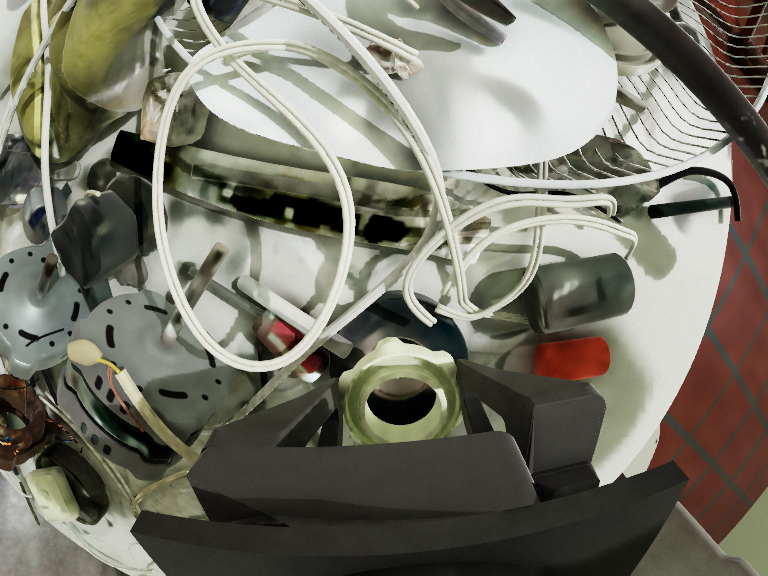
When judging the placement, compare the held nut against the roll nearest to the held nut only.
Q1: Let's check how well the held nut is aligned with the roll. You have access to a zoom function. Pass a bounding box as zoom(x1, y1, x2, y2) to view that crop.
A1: zoom(200, 190, 520, 510)
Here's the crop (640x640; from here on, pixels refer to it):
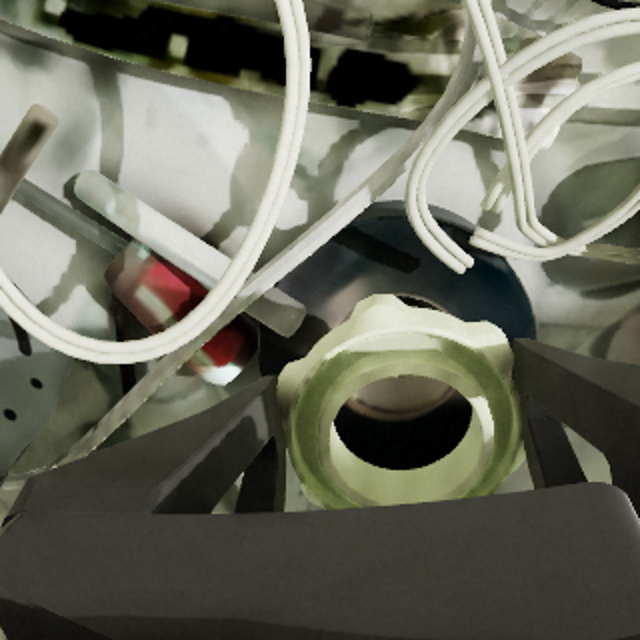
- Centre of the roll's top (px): (399, 355)
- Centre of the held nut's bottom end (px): (402, 410)
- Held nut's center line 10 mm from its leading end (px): (404, 433)
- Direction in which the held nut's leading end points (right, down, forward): [0.00, -0.20, 0.98]
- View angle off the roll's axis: 23.4°
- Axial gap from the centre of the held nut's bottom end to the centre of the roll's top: 42.8 mm
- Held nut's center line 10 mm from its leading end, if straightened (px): (404, 433)
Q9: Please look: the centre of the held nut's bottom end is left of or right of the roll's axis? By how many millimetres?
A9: Left, 0.4 mm
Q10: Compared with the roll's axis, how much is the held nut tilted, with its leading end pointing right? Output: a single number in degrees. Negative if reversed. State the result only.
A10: -0.3
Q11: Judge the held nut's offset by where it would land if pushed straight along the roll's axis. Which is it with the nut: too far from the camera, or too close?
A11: Too close to the camera, 5.3 mm.
